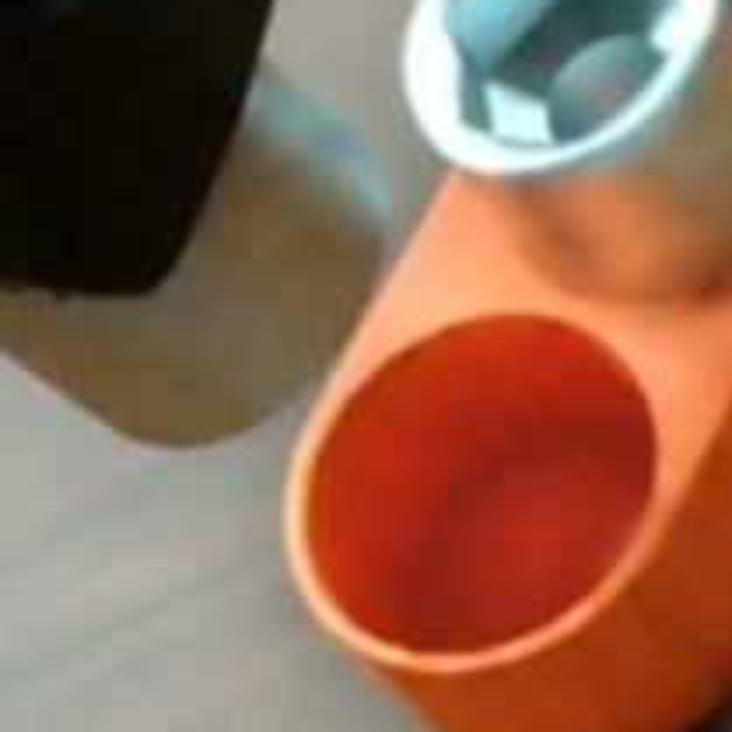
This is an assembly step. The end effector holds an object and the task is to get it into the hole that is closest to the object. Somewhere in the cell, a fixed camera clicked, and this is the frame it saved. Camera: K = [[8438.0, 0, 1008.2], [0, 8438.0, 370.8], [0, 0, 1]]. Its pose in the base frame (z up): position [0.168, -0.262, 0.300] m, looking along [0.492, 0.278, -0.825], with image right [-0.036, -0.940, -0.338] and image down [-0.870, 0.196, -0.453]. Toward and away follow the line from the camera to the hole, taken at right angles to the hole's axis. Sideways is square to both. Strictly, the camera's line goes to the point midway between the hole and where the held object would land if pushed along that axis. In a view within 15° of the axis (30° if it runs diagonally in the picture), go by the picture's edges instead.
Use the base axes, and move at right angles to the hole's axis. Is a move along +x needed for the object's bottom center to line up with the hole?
no
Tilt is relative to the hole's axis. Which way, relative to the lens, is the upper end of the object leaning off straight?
Away from the lens
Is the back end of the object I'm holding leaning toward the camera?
No.
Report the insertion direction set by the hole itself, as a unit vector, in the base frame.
[0.00, 0.00, -1.00]
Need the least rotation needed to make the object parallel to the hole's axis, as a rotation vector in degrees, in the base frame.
[12, -1, 0]
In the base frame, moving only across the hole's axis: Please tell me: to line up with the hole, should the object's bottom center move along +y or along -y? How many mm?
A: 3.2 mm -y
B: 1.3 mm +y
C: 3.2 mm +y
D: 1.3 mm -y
A
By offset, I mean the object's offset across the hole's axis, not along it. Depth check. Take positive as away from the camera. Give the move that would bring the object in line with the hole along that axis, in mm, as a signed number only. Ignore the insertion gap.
-2.9
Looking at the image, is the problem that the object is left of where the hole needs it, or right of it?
It's left of it.
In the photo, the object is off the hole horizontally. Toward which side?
The left side
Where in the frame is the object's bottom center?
x=236, y=277
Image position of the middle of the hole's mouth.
x=479, y=483
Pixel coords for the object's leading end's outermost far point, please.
x=149, y=174
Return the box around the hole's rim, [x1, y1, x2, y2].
[306, 315, 653, 654]
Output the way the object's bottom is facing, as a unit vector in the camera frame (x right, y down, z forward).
[0.52, 0.41, 0.74]
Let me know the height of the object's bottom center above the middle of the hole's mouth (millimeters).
17.7
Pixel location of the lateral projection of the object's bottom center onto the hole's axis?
x=308, y=289
